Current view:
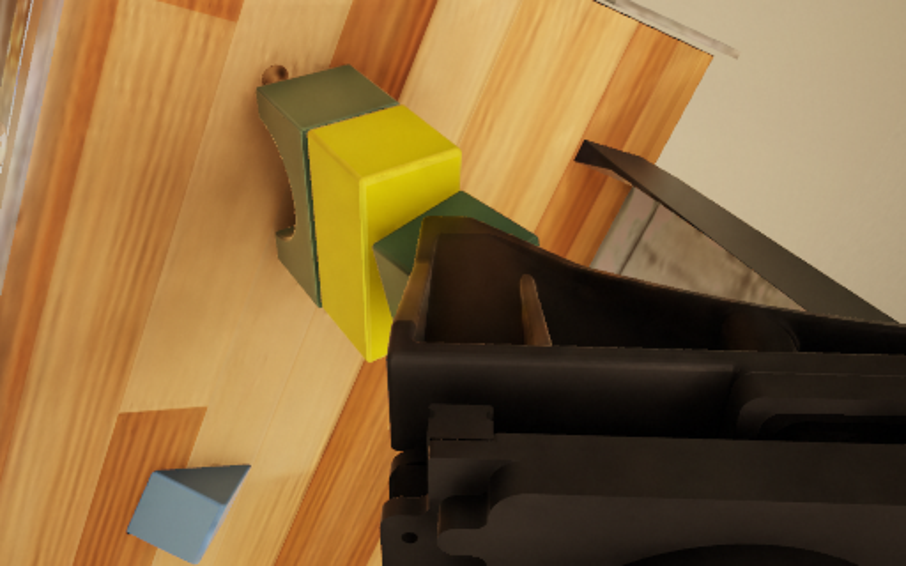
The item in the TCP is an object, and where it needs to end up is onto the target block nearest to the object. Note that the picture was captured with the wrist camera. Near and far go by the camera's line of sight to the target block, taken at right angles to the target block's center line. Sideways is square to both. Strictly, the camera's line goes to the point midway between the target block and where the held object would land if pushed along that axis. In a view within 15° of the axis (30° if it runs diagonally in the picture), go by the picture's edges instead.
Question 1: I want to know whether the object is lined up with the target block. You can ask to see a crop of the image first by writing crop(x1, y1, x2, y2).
crop(210, 40, 690, 520)
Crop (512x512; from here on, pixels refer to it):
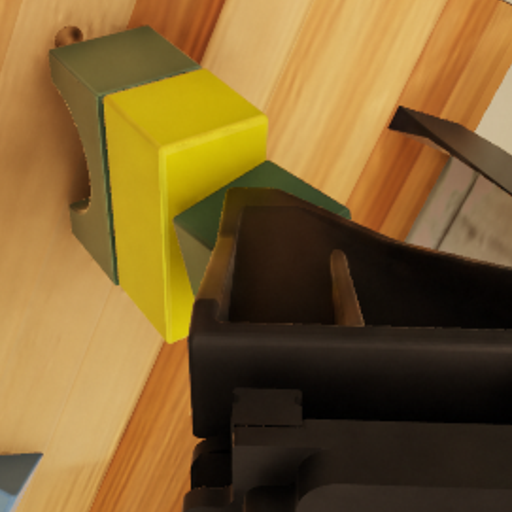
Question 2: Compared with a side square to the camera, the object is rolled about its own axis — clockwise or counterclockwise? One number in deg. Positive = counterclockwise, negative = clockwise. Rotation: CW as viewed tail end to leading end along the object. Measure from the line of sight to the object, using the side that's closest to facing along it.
-30
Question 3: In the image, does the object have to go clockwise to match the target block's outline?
Yes.
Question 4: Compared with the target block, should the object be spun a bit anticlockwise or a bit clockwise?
clockwise
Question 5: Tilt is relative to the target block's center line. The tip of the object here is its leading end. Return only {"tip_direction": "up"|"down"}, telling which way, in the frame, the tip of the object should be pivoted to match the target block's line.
{"tip_direction": "up"}
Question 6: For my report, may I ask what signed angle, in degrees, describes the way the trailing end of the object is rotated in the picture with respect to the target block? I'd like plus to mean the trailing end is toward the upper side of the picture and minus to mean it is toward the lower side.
+6°
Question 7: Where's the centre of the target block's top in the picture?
[216, 238]
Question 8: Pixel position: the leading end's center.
[230, 232]
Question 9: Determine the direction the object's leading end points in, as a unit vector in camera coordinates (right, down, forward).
[-0.63, -0.46, 0.63]
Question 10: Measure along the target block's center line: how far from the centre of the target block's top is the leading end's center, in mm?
2.0 mm
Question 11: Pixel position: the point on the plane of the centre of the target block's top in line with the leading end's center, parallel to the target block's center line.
[225, 228]
